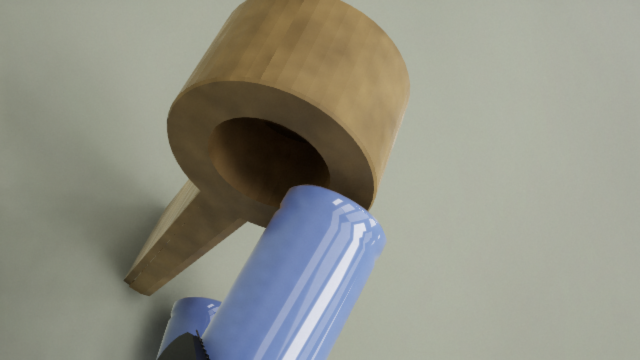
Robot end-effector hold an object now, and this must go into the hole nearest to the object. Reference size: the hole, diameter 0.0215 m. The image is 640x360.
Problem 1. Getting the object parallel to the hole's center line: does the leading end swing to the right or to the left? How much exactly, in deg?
6° left

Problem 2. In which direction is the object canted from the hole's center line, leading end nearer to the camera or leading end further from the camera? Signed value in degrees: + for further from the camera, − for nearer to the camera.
-17

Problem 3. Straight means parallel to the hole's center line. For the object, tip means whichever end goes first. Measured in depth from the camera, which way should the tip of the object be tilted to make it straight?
Away from the camera

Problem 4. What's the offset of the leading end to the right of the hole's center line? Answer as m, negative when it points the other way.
0.014

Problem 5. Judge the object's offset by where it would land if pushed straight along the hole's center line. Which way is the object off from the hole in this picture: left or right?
right
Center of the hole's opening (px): (268,165)
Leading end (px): (339,213)
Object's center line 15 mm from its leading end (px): (294,293)
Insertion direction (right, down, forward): [0.31, -0.73, 0.61]
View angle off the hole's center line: 53°
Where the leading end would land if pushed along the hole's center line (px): (345,197)
